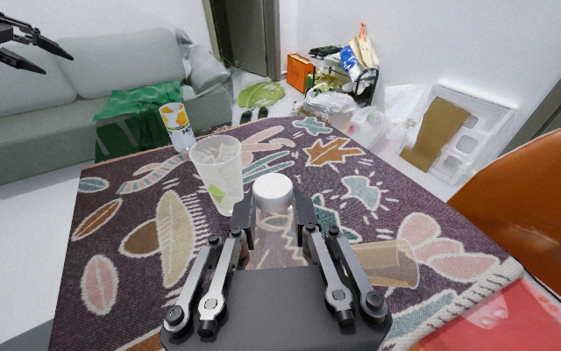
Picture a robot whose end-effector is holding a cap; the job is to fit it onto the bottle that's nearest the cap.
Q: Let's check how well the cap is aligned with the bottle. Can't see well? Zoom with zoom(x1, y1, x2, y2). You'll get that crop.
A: zoom(240, 170, 340, 270)
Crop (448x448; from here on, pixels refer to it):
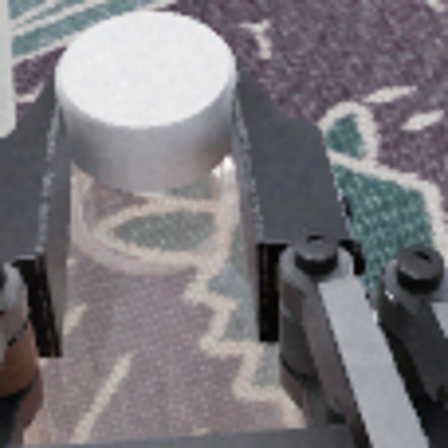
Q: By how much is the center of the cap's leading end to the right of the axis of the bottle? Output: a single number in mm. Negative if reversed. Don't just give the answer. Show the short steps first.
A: Lower end at (150, 126), bottle at (152, 189)
Gap along the axis ≈ 19.5 mm
Pushed straight on, it lands at (154, 190)
Its miss has a component of 2.0 px to the right
Scale that way ≈ 4.98 px/mm
Offset = 2.0 / 4.98 = 0.4 mm
Answer: +0.4
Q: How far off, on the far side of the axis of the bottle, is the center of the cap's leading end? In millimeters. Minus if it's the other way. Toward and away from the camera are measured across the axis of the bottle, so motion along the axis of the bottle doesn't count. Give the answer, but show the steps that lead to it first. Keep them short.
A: Lower end at (150, 126), bottle at (152, 189)
Gap along the axis ≈ 19.5 mm
Pushed straight on, it lands at (154, 190)
Its miss has a component of 1.1 px nearer to the camera
Scale that way ≈ 3.98 px/mm
Offset = 1.1 / 3.98 = 0.3 mm
Answer: -0.3
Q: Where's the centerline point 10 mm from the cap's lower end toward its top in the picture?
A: (147, 87)
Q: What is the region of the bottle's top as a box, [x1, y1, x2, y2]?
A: [60, 121, 243, 267]
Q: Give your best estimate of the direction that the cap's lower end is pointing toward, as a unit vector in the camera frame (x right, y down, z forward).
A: [0.04, 0.76, 0.65]
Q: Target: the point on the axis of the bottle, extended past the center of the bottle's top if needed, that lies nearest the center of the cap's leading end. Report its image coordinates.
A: (147, 125)
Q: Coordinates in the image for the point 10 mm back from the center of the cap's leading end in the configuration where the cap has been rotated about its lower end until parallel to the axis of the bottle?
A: (147, 89)
